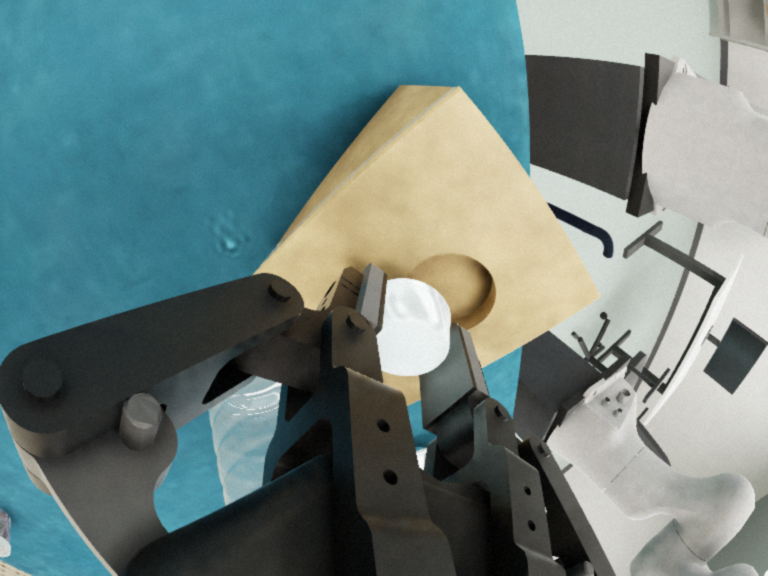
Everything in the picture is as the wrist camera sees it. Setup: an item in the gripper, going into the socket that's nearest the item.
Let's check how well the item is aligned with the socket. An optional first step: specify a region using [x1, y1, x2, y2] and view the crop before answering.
[250, 190, 550, 490]
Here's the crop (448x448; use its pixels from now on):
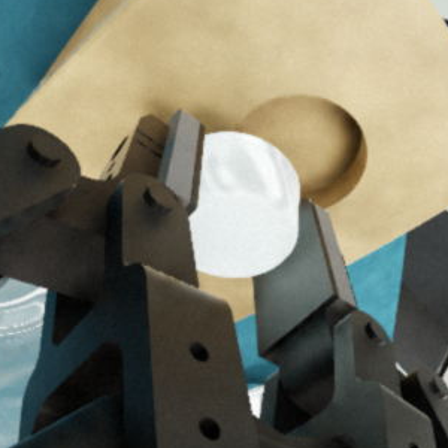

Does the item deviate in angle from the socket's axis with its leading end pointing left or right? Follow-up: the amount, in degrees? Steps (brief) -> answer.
Leading end at [233, 185]
10 mm back along its center line: [227, 213]
If it were straight, that would be at [230, 211]
The difference has a component of 3.0 px left
At about 4.38 px/mm, that's 3.0 / 4.38 = 0.7 mm
Its back end leans asin(0.7 / 10) = 4° that way, so its leading end points right
So: Right, 4°

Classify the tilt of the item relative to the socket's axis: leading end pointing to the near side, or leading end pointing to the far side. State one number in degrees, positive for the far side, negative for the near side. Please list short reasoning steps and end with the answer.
If it were straight, the item would be seen about 36° from end-on
It's seen about 40° from end-on
Its back end leans 40 - 36 = 4° to the far side, so its leading end points to the near side
So: -4
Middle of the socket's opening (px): [296, 158]
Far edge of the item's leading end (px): [235, 233]
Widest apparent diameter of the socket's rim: 142 px
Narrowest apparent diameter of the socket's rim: 119 px
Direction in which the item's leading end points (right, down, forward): [0.18, -0.57, 0.80]
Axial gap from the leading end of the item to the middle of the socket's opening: 12.5 mm
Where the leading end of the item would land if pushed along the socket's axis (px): [236, 157]
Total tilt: 5°
